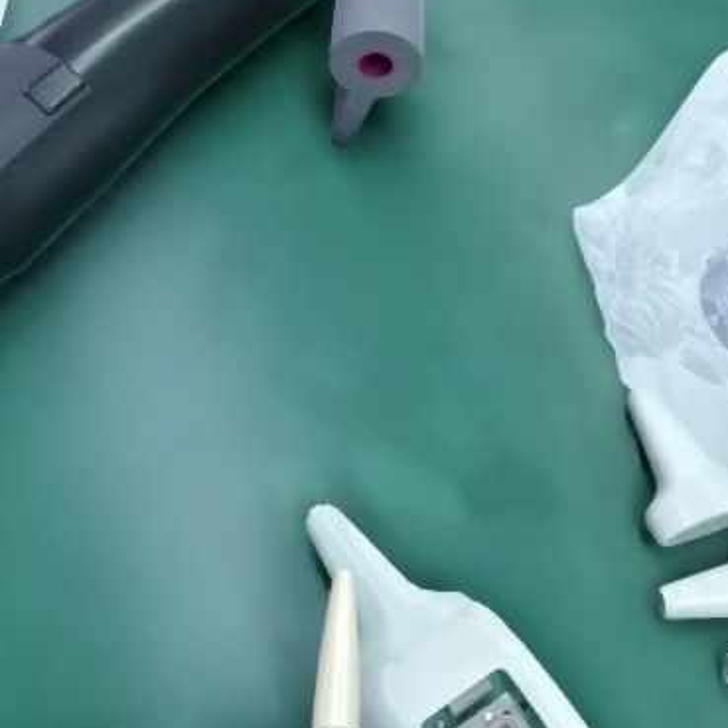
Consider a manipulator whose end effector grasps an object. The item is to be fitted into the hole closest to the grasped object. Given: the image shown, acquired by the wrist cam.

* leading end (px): [343, 572]
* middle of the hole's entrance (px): [375, 65]
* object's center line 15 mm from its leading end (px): [338, 667]
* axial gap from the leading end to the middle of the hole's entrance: 118 mm
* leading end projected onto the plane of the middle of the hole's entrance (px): [374, 53]
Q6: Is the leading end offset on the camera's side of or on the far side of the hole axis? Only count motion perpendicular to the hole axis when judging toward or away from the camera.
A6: camera's side
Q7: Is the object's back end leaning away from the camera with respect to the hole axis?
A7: no
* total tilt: 5°
